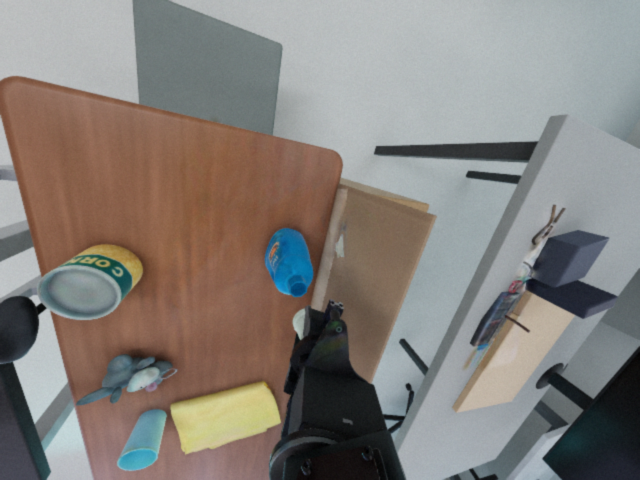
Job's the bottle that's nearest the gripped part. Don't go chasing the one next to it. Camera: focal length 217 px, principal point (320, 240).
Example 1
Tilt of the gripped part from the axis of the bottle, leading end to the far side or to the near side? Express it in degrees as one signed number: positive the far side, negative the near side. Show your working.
If it were straight, the gripped part would be seen about 44° from end-on
It's seen about 40° from end-on
Its tail end leans 44 - 40 = 4° to the near side, so its leading end points to the far side
Answer: 4

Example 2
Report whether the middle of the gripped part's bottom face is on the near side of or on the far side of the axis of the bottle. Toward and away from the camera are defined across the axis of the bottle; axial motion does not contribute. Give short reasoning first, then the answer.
Leading end at (305, 319), bottle at (298, 289)
Gap along the axis ≈ 30.5 mm
Pushed straight on, it lands at (299, 299)
Its miss has a component of 10.1 px to the far side
Scale that way ≈ 0.75 px/mm
Offset = 10.1 / 0.75 = 13.5 mm
Answer: far side

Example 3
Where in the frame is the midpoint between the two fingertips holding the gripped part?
(311, 327)

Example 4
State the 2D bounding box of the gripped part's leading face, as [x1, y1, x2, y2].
[292, 307, 318, 330]

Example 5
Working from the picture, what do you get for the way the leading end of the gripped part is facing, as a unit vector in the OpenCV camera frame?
[-0.28, -0.30, 0.91]
